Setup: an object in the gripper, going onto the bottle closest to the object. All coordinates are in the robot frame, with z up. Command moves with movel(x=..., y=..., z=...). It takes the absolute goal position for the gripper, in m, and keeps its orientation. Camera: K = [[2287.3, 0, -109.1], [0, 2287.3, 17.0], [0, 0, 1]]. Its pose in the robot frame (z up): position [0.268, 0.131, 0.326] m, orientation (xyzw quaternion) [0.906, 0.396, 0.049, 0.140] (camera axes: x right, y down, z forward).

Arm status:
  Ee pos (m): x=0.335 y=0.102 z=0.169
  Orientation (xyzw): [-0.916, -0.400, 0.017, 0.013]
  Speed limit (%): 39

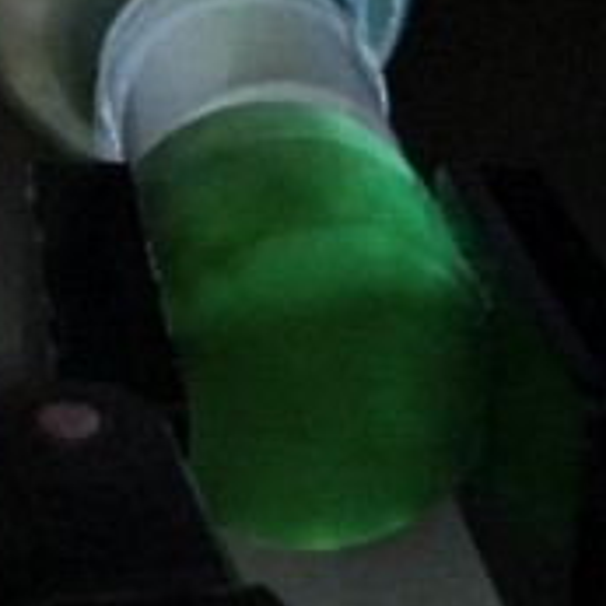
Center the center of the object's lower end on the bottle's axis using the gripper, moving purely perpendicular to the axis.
movel(x=0.333, y=0.105, z=0.169)

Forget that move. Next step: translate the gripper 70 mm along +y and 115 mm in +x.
movel(x=0.450, y=0.172, z=0.169)
